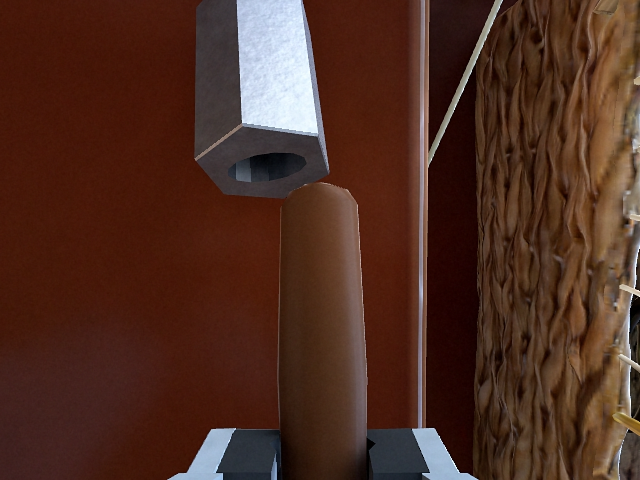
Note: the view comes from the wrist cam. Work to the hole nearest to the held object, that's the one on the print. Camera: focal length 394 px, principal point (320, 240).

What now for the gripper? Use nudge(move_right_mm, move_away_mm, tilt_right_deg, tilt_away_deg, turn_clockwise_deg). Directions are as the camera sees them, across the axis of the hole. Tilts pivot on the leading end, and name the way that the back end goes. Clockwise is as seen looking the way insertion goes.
nudge(-11.2, 5.1, 5, -16, 0)
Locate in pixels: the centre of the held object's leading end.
(318, 188)
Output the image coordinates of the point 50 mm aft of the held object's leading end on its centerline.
(321, 432)
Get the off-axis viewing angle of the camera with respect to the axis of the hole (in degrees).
57°
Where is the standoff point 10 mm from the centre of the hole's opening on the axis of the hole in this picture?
(268, 205)
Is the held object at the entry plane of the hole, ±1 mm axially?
no
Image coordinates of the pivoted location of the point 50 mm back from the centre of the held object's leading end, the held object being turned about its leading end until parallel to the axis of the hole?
(350, 447)
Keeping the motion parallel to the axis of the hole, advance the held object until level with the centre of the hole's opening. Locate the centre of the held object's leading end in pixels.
(313, 151)
